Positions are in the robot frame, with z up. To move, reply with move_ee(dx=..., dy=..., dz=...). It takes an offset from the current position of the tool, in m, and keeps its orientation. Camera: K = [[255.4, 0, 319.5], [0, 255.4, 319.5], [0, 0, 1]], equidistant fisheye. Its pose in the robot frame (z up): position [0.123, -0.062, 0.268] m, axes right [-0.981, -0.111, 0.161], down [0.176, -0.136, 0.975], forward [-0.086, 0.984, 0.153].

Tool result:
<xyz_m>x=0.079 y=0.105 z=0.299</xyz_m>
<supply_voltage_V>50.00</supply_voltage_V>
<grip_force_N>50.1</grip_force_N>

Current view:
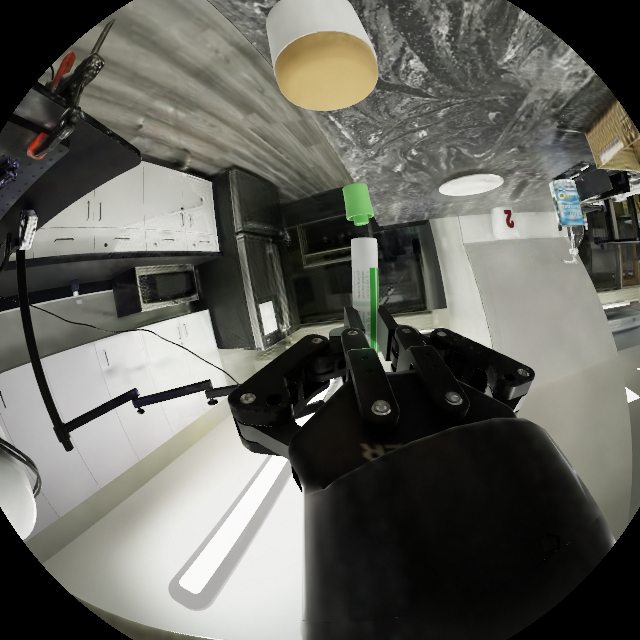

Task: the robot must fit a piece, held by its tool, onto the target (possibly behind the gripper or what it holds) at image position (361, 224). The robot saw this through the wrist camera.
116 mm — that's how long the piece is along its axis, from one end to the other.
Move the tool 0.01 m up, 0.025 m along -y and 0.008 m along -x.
move_ee(dx=-0.008, dy=-0.025, dz=0.010)
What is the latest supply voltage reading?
50.00 V
